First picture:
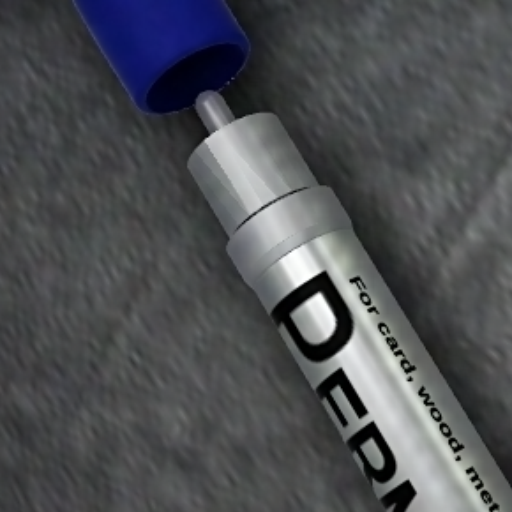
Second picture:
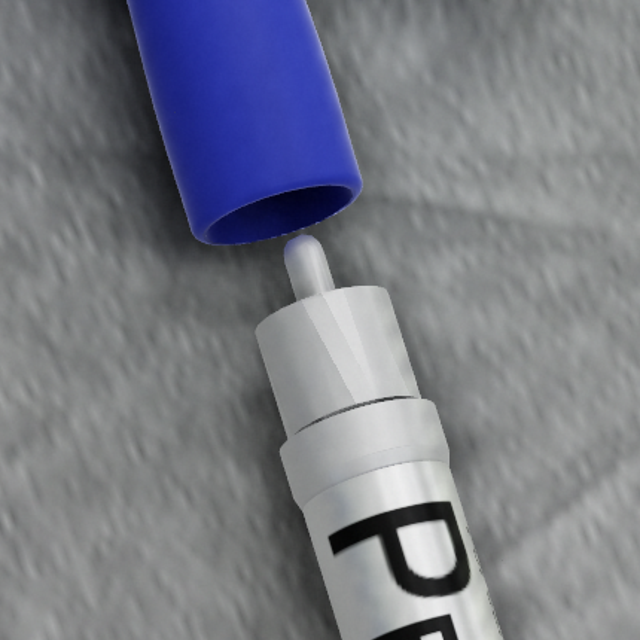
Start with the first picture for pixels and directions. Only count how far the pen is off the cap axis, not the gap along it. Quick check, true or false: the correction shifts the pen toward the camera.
False
